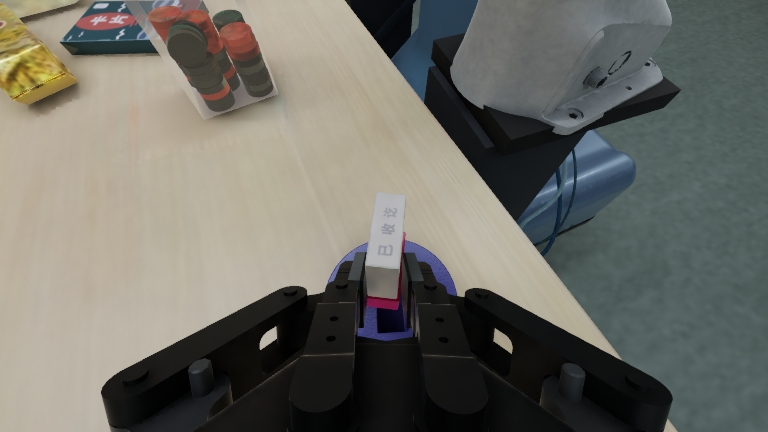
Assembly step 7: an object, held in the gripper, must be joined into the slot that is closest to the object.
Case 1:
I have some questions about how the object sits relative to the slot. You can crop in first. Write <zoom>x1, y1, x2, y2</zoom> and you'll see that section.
<zoom>270, 180, 470, 380</zoom>
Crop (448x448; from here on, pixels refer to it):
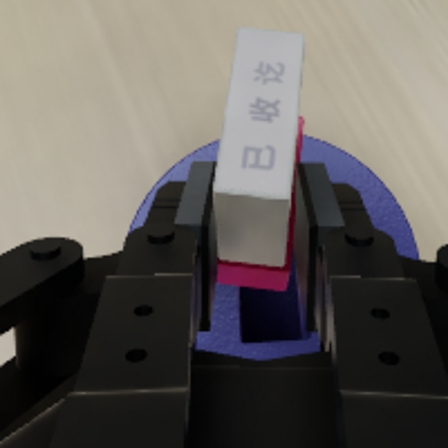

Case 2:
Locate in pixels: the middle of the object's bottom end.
(259, 213)

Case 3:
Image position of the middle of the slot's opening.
(270, 266)

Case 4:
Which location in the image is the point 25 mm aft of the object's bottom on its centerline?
(260, 181)

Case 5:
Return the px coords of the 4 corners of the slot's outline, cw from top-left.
(233, 199), (298, 196), (311, 339), (240, 343)

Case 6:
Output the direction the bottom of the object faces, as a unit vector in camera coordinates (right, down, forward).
[0.00, 0.47, 0.89]

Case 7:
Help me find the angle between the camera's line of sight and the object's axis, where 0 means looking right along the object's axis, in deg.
17

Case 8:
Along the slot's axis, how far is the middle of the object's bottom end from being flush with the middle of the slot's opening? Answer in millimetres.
Unclear from nearly end-on: about 9 to 29 mm. A side view would help.

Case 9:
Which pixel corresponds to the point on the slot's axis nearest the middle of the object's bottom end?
(271, 251)

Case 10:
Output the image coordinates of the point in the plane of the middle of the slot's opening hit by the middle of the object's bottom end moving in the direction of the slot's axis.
(259, 230)

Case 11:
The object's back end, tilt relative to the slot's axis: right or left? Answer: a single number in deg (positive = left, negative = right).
0

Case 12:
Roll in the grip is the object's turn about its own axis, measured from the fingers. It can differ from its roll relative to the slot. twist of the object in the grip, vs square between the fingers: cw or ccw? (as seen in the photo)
cw

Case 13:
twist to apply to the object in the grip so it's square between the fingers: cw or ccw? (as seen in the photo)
ccw

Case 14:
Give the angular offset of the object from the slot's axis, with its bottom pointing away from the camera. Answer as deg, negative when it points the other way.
2

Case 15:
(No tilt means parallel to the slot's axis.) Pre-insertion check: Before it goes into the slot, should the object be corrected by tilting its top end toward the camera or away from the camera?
Its top end should be tilted 2° away from the camera.

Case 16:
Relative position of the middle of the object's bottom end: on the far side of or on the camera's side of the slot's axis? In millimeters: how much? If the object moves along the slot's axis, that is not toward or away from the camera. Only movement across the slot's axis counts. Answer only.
9.9 mm to the far side

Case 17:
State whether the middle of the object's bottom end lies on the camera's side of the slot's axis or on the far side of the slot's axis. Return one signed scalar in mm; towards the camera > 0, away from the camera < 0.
-9.9

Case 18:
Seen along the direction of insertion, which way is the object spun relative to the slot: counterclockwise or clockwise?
It's spun clockwise.

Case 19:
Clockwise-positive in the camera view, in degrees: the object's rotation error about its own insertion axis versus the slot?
10°
